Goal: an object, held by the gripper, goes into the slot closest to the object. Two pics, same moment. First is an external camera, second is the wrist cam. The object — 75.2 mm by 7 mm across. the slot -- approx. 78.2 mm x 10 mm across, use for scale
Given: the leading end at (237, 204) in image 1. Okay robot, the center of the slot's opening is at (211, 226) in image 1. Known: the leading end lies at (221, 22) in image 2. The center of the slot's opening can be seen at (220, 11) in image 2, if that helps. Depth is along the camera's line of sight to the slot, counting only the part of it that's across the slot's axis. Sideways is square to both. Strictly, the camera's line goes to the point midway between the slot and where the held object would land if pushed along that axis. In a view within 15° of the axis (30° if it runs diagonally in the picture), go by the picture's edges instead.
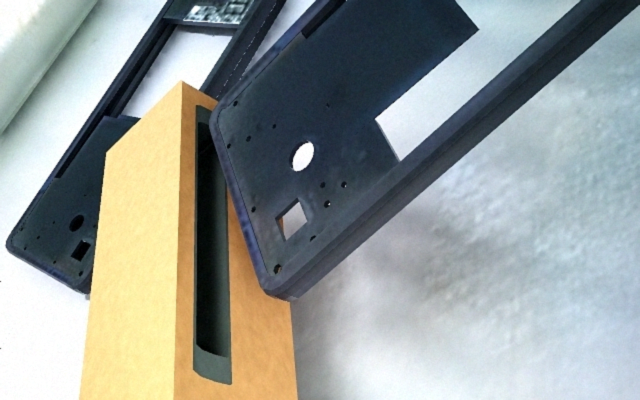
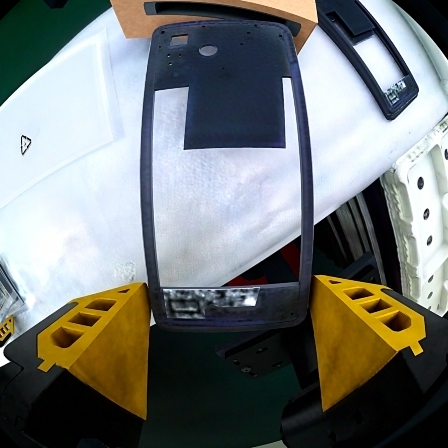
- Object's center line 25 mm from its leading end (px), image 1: (300, 144)
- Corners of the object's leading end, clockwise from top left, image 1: (204, 122), (221, 132), (279, 305), (259, 297)
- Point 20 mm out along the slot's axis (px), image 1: (258, 190)
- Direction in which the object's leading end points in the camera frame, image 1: [-0.70, 0.64, 0.34]
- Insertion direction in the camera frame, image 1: [-0.69, 0.50, 0.52]
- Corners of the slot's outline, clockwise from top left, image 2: (154, 2), (290, 21), (285, 32), (156, 14)
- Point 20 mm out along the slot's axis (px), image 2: (213, 30)
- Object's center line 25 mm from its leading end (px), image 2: (222, 52)
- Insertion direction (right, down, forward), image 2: [0.18, -0.98, -0.03]
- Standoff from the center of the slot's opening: 10 mm
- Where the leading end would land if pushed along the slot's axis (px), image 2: (224, 14)
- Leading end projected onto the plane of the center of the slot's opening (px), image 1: (215, 221)

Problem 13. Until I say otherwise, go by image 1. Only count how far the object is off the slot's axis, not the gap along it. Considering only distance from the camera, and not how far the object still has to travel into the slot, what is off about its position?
It is too far from the camera

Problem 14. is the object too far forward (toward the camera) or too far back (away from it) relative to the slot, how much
too far back, 3 mm

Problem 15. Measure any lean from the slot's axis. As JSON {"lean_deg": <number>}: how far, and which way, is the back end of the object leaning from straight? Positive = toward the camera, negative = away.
{"lean_deg": -11.8}

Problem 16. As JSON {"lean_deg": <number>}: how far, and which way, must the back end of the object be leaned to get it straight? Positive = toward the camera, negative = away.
{"lean_deg": 11.8}

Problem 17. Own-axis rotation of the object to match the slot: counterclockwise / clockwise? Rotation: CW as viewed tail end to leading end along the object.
Clockwise

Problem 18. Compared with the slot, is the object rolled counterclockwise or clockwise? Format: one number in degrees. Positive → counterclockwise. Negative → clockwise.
4.1

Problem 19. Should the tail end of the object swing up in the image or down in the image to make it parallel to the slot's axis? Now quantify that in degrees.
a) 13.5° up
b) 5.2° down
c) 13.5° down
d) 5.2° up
b

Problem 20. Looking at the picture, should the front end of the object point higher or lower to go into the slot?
higher
